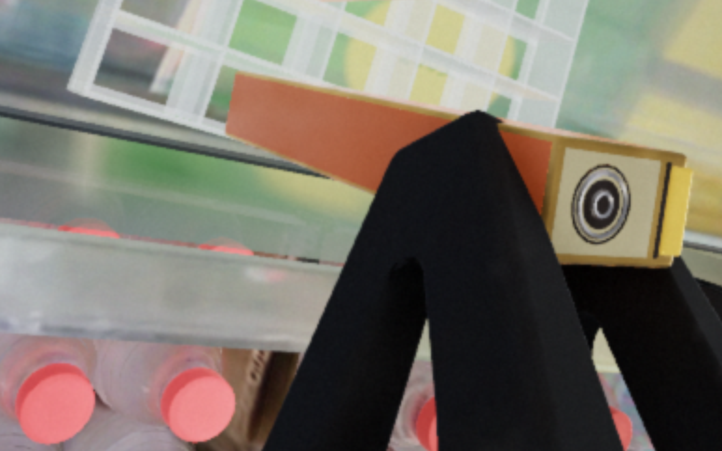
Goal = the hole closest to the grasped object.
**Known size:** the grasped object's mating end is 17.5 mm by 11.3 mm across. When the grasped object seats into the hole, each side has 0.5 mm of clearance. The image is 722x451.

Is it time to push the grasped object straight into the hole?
No. Turn the grasped object 9° clockwise, as seen from its rear end. Then guide it straight in.
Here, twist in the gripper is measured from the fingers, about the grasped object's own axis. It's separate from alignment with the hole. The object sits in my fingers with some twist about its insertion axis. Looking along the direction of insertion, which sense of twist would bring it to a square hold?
Clockwise
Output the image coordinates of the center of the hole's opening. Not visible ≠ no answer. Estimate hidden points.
(261, 103)
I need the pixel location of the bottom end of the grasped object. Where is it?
(276, 108)
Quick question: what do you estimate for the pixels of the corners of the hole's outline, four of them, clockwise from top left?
(226, 52), (316, 83), (295, 151), (201, 124)
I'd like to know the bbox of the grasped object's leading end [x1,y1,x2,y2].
[222, 68, 327, 146]
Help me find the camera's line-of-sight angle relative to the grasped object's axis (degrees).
24°
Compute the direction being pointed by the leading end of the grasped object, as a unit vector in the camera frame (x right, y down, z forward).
[-0.53, -0.04, 0.84]
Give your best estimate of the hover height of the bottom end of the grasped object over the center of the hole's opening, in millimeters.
6.7 mm
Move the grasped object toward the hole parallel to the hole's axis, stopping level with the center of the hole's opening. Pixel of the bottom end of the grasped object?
(262, 105)
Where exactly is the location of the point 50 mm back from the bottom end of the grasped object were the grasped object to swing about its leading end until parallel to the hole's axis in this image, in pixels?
(437, 146)
